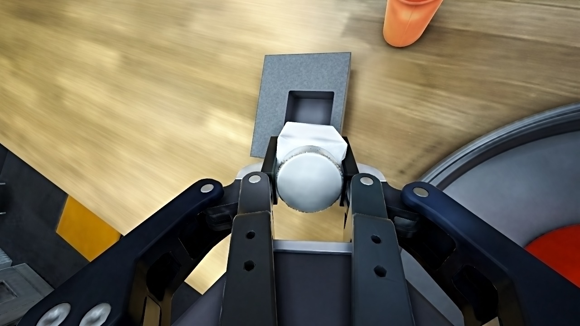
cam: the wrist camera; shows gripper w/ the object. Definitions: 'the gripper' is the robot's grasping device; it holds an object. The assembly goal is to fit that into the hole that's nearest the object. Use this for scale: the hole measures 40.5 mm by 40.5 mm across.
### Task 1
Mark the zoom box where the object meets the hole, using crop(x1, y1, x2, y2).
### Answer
crop(170, 10, 430, 270)
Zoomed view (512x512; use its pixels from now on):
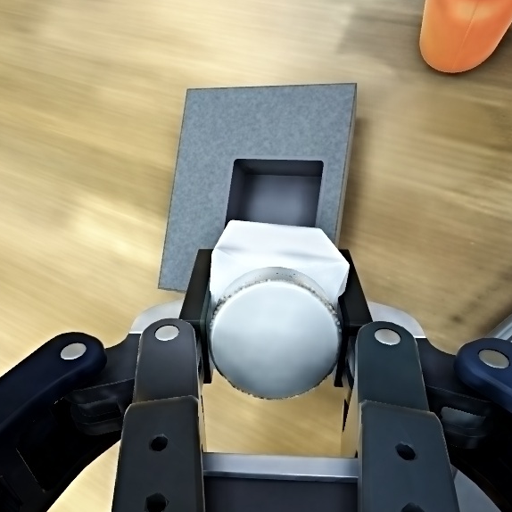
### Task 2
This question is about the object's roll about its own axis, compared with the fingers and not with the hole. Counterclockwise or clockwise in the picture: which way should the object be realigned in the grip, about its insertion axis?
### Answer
counterclockwise
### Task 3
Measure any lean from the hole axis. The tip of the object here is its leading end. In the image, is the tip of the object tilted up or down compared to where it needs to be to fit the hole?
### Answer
up
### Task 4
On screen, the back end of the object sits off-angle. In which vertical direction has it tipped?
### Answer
Down
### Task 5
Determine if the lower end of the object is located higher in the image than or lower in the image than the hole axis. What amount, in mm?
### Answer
lower, 31.5 mm
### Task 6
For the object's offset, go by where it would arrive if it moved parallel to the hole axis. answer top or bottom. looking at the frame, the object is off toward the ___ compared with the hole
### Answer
bottom
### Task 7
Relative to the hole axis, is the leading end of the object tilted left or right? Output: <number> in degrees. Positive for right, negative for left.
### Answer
-11
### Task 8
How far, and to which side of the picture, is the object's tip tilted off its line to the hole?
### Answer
11° to the left
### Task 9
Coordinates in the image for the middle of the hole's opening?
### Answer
(271, 204)
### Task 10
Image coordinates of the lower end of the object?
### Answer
(270, 268)
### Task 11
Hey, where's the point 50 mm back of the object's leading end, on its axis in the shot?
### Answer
(273, 320)
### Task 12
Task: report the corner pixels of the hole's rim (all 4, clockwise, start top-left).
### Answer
(234, 158), (324, 160), (311, 254), (221, 246)
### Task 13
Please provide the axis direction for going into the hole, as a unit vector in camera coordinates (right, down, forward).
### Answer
[0.29, 0.06, 0.96]
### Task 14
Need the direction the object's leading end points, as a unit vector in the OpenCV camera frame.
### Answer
[0.07, -0.35, 0.93]
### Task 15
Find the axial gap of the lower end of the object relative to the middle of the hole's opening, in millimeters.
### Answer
19.6 mm
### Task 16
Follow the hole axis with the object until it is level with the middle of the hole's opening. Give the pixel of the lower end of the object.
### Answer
(279, 275)
